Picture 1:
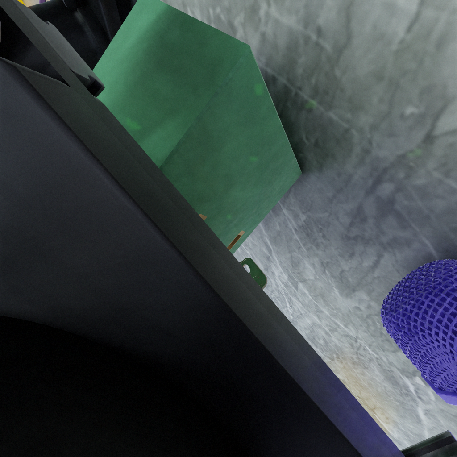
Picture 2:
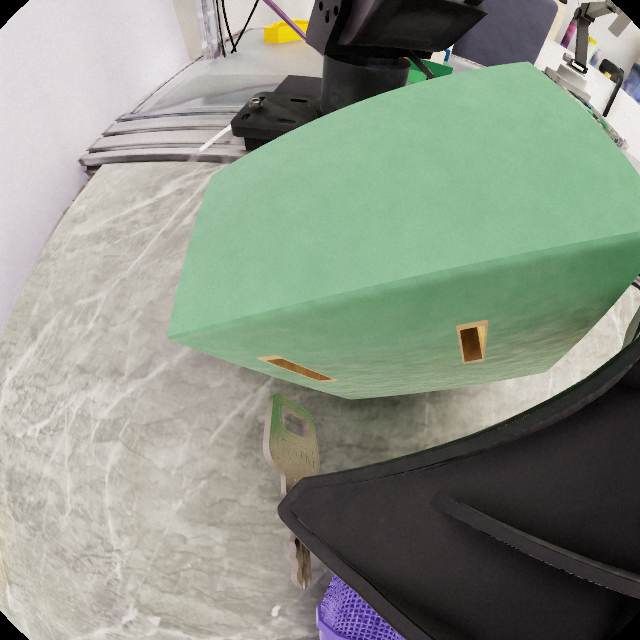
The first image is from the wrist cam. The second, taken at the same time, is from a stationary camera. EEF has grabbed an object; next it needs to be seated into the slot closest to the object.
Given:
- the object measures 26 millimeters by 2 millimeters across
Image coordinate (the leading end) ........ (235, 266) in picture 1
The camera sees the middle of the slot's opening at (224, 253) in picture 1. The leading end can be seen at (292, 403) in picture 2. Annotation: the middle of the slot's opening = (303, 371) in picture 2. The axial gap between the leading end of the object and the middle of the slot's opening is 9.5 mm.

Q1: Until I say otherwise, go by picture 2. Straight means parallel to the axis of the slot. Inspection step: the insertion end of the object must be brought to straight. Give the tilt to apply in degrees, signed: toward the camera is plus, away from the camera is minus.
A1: 17°
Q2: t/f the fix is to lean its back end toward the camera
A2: false
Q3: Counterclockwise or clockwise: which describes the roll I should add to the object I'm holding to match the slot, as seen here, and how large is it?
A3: Counterclockwise, 2°.
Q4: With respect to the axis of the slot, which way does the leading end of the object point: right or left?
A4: left
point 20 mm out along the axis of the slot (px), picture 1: (247, 277)
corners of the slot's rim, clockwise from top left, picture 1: (238, 234), (241, 235), (211, 271), (206, 271)
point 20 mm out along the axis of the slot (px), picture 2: (301, 439)
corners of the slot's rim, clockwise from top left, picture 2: (264, 360), (281, 358), (333, 379), (319, 380)
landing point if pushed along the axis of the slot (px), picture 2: (293, 371)
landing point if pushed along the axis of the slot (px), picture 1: (224, 255)
